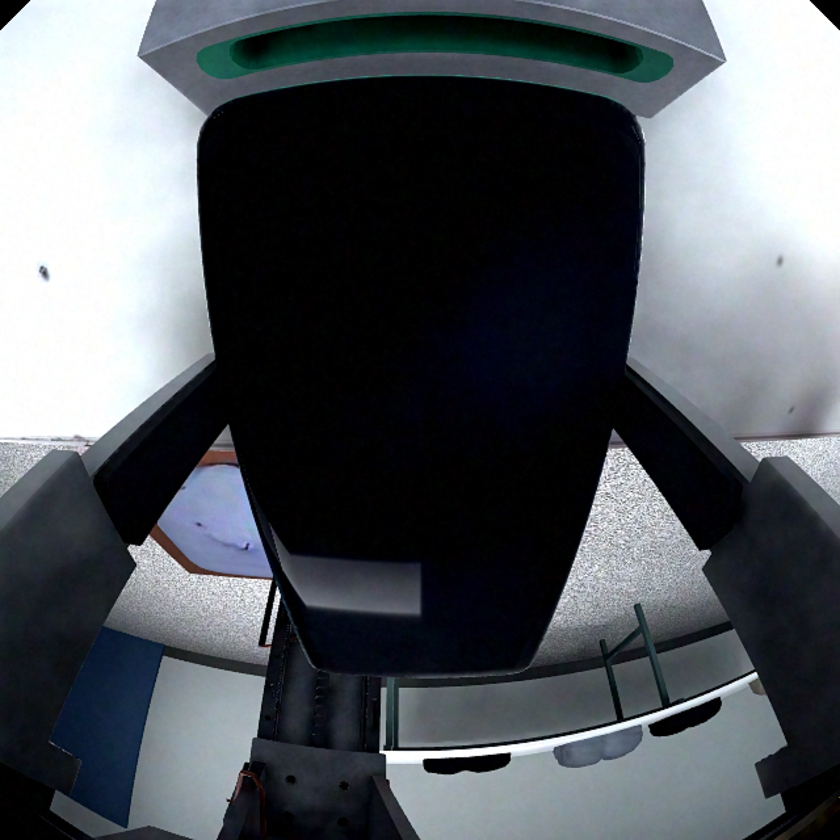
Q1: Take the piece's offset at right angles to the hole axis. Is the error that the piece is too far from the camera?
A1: No
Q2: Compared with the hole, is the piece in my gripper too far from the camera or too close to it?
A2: It's too close to the camera.
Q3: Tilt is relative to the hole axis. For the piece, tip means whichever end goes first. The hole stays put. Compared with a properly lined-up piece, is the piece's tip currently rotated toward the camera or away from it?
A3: The tip is rotated 13° toward the camera.
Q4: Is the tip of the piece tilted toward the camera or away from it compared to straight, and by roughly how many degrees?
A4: Toward the camera, 13°
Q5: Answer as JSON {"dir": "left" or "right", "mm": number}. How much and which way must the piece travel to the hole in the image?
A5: {"dir": "right", "mm": 4.1}
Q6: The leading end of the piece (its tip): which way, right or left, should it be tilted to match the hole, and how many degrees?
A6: Left, 2°
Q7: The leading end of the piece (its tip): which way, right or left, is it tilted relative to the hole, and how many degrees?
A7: Right, 2°
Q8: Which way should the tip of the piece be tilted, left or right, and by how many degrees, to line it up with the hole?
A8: Left, 2 degrees
